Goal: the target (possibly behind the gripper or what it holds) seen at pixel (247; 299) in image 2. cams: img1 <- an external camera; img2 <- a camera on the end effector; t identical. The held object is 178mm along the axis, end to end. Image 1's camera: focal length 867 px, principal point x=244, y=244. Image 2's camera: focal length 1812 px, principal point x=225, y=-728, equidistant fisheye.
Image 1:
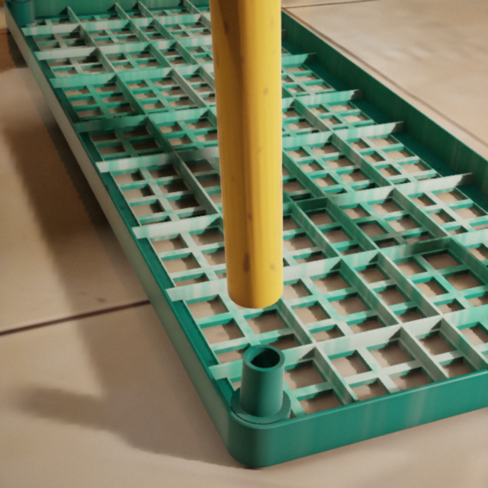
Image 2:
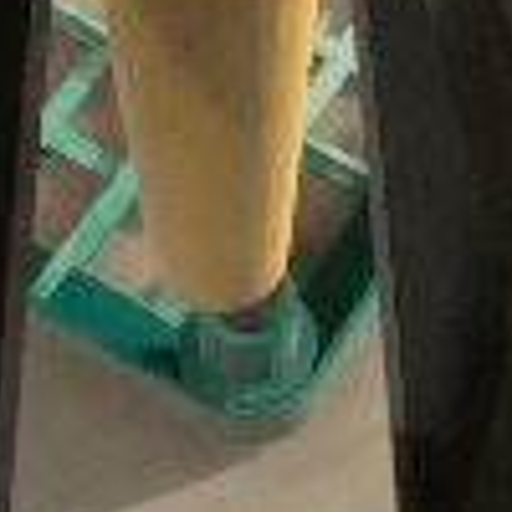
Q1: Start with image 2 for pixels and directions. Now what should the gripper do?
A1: Swing the held object's top 8° away from the viewer, pivoting on its bottom. Shift the held object 4.1 mm to the right and 2.4 mm away from the viewer. Then slide it straight on.
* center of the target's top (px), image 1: x=263, y=357
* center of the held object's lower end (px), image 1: x=255, y=289
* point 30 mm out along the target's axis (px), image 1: x=268, y=291
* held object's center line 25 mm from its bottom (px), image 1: x=253, y=233
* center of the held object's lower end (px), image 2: x=218, y=247
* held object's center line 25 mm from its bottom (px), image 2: x=217, y=205
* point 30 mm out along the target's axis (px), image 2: x=247, y=232
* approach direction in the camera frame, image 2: [0.01, 0.79, 0.61]
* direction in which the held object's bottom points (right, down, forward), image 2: [0.01, 0.69, 0.72]
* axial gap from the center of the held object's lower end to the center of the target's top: 30.1 mm
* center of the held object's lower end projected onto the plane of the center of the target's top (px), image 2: x=221, y=314
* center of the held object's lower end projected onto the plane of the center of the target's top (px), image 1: x=251, y=356
